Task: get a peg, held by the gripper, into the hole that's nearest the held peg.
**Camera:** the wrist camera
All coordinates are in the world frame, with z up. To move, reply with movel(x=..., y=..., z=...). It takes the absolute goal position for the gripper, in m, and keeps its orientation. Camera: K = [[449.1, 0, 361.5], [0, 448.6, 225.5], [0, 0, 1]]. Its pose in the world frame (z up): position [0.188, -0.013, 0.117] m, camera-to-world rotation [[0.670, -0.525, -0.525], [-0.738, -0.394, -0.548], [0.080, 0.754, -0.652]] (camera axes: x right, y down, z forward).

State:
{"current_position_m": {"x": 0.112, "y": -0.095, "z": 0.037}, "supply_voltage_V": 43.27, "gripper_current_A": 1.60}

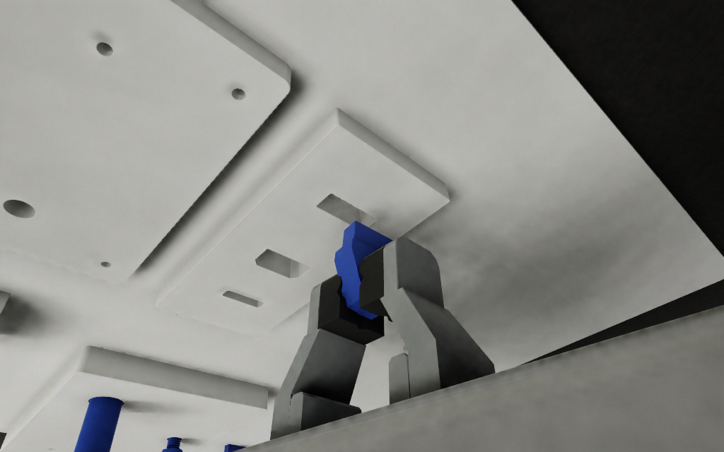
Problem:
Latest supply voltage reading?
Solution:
43.27 V
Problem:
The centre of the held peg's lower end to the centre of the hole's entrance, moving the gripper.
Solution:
movel(x=0.107, y=-0.089, z=0.026)
